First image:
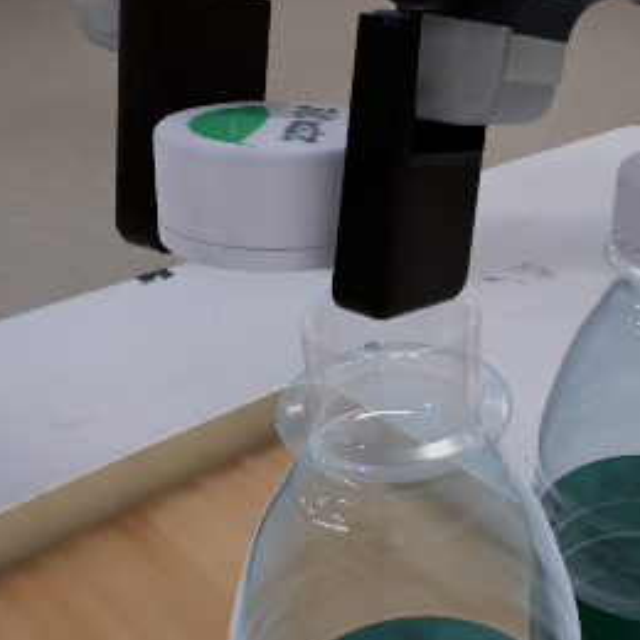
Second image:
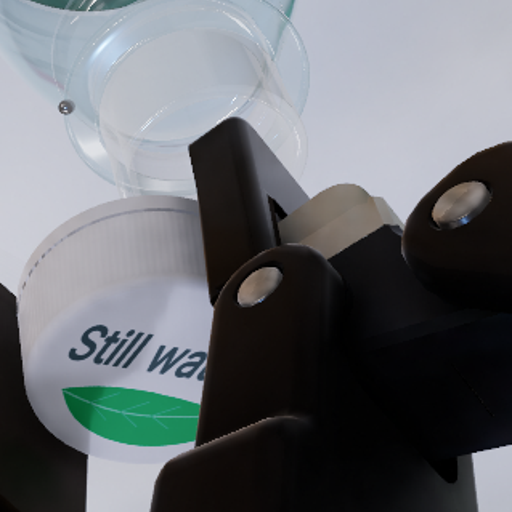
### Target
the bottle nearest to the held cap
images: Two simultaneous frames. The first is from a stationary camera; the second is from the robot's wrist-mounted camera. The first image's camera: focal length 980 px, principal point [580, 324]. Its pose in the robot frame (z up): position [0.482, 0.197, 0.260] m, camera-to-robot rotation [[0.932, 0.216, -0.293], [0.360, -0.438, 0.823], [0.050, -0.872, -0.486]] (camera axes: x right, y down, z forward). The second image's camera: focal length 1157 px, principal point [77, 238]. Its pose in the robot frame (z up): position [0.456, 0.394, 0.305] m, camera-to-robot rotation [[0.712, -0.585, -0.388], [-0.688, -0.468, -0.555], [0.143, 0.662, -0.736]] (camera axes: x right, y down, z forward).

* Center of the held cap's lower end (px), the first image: [285, 231]
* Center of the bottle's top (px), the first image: [391, 311]
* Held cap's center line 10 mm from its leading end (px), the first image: [282, 162]
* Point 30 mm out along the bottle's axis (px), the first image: [381, 104]
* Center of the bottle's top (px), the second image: [213, 169]
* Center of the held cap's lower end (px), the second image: [144, 295]
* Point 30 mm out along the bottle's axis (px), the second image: [276, 337]
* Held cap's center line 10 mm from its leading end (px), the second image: [153, 349]
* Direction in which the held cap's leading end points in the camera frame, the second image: [-0.07, -0.62, 0.78]
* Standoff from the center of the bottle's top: 10 mm
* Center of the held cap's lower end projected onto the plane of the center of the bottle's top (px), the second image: [130, 245]
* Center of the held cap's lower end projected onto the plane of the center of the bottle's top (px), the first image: [292, 292]
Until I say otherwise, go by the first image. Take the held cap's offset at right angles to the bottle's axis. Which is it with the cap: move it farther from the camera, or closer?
Move it closer to the camera, 8 mm.
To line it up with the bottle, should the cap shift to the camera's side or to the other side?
the camera's side
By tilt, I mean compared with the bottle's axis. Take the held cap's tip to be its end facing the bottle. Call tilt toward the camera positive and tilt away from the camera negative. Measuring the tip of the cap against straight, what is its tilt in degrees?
+5.0°
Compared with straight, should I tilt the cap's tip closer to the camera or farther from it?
Farther from the camera.
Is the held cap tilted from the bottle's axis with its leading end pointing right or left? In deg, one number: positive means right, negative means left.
-2.5
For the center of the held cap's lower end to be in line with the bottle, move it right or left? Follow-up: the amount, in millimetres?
Right, 14 mm
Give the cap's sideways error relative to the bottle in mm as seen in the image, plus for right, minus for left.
-14 mm
